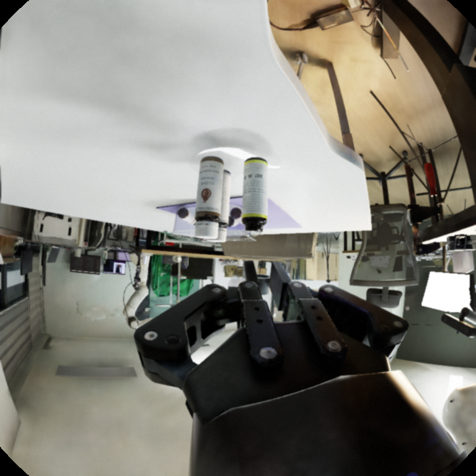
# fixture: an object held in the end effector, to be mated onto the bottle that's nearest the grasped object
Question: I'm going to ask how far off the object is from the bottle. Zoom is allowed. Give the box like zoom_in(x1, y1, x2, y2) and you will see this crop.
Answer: zoom_in(210, 200, 310, 300)
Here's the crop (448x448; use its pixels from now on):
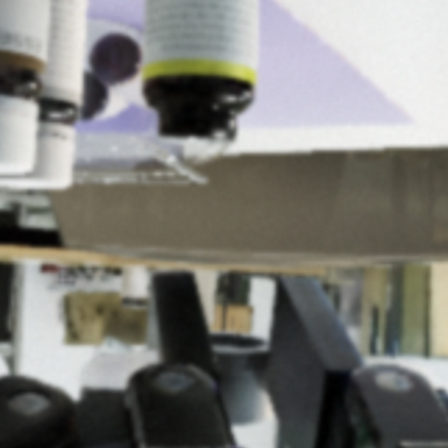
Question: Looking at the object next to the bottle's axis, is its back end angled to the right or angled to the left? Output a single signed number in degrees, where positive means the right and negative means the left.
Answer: -1
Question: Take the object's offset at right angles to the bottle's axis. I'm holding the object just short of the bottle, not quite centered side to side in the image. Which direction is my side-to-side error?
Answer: Rightward.
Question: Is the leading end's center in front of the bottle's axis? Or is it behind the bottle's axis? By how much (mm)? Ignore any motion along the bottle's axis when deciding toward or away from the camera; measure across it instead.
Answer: Can't tell exactly from this view: probably between 23.0 mm in front and 6.0 mm in front. A closer look or another angle would help.
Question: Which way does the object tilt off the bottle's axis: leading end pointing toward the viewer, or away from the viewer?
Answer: toward
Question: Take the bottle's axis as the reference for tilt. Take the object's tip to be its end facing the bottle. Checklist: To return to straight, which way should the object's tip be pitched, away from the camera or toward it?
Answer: The tip should be pitched 6° away from the camera.
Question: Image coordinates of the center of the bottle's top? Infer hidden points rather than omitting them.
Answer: (196, 139)
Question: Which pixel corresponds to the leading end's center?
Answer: (222, 340)
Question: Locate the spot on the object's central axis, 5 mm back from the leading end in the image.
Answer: (220, 367)
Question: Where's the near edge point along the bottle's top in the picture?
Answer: (196, 133)
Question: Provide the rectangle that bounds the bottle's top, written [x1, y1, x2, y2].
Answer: [157, 133, 236, 144]
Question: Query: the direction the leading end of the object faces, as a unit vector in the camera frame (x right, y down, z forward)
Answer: [0.05, -1.00, 0.00]
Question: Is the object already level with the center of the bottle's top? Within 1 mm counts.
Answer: no
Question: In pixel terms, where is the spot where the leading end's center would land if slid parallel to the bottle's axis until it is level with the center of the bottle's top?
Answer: (230, 127)
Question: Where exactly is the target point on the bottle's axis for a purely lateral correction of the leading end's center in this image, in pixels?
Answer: (188, 334)
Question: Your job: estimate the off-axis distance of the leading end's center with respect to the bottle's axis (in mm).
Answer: 17.9
